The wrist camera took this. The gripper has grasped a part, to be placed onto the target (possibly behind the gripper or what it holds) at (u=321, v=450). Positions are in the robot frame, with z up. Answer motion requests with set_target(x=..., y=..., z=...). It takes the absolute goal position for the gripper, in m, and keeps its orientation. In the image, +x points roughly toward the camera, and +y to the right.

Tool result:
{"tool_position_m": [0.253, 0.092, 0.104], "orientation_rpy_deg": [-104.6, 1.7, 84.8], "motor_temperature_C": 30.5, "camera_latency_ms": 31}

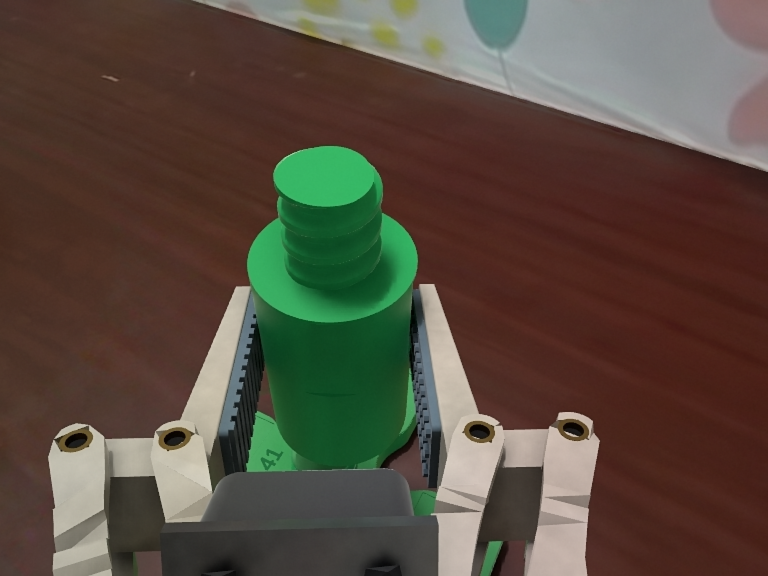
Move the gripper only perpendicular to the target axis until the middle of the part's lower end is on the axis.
set_target(x=0.253, y=0.084, z=0.104)
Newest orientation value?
[-104.6, 1.7, 84.8]
